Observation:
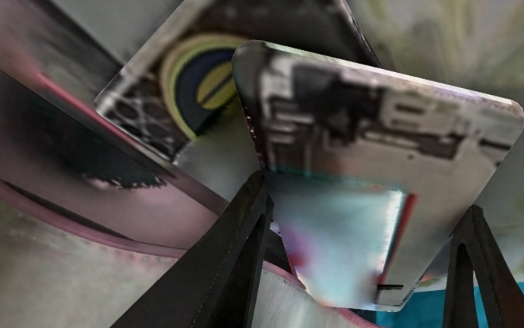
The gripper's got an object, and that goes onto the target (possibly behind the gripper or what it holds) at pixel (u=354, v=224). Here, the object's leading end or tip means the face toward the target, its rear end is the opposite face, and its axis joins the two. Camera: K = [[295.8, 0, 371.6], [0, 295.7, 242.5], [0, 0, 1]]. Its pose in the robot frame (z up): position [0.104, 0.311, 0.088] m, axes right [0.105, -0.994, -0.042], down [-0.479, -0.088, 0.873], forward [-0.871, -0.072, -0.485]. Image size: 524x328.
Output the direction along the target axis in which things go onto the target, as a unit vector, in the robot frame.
[0.00, 0.00, -1.00]

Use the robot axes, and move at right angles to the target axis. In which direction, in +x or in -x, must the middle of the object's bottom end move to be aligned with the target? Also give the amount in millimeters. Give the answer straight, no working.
7.8 mm -x

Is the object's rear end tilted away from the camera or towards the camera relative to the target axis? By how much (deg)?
4 deg towards

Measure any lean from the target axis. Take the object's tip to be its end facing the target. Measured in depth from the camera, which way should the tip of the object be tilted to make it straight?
Toward the camera

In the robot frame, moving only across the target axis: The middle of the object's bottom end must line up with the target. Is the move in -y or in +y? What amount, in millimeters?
1.8 mm +y

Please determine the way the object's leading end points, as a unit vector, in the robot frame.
[-0.07, -0.01, -1.00]

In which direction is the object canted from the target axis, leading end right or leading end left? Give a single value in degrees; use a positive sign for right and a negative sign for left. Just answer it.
1

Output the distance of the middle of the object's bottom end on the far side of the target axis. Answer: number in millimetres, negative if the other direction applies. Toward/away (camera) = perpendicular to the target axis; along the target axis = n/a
-7.8

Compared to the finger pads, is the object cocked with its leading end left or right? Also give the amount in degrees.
1 deg left

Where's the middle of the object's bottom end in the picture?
[357, 240]

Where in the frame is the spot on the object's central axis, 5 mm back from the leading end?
[356, 249]

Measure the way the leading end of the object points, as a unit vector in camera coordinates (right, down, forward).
[0.04, -0.84, 0.54]

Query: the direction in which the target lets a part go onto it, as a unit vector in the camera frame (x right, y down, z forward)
[0.04, -0.87, 0.49]

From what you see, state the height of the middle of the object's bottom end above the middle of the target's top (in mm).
13.9

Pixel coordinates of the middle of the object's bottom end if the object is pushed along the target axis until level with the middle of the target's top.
[359, 216]

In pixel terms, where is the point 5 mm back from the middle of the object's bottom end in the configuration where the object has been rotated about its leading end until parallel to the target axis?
[356, 250]
